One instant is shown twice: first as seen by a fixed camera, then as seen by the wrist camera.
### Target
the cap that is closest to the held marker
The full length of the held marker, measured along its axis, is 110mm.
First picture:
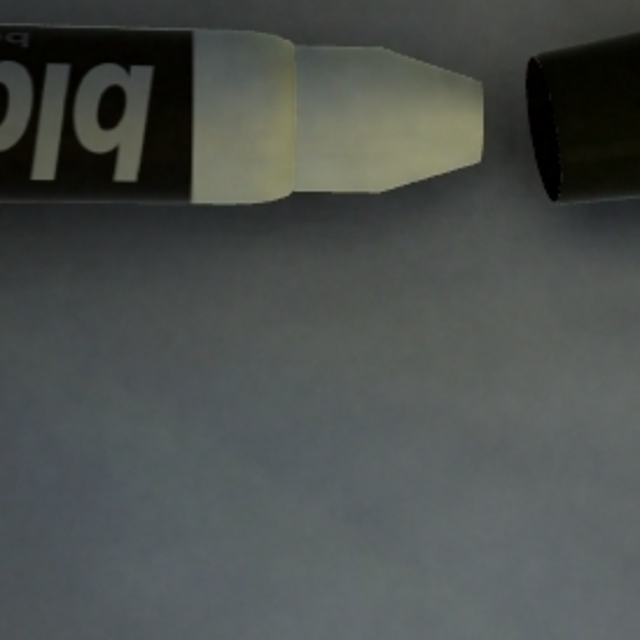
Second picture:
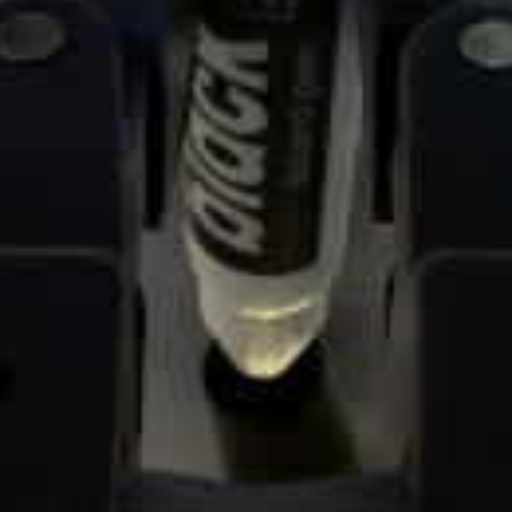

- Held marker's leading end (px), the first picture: (480, 121)
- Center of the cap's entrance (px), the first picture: (545, 129)
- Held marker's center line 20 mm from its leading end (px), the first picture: (278, 118)
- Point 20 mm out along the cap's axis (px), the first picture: (349, 160)
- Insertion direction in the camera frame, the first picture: [0.96, -0.17, 0.20]
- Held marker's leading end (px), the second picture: (261, 345)
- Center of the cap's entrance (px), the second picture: (262, 364)
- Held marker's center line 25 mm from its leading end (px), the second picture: (266, 224)
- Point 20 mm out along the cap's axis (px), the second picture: (233, 268)
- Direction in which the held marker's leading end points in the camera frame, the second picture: [-0.01, 0.72, 0.70]
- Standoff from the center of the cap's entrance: 6.5 mm
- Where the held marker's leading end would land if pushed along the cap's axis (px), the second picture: (271, 375)
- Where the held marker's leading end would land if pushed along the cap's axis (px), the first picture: (543, 111)
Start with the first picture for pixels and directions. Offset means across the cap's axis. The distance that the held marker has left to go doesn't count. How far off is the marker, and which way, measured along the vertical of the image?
1.8 mm toward the top
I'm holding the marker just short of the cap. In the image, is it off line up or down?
up
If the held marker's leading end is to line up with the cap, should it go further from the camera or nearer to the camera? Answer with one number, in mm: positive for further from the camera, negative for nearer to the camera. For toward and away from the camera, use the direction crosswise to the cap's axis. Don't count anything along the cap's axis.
0.6
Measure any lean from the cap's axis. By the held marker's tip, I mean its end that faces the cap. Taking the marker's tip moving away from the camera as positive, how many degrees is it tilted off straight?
-5°
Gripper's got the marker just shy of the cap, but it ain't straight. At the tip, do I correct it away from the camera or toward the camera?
Away
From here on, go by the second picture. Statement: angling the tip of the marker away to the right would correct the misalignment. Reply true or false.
true
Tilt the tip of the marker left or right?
Right
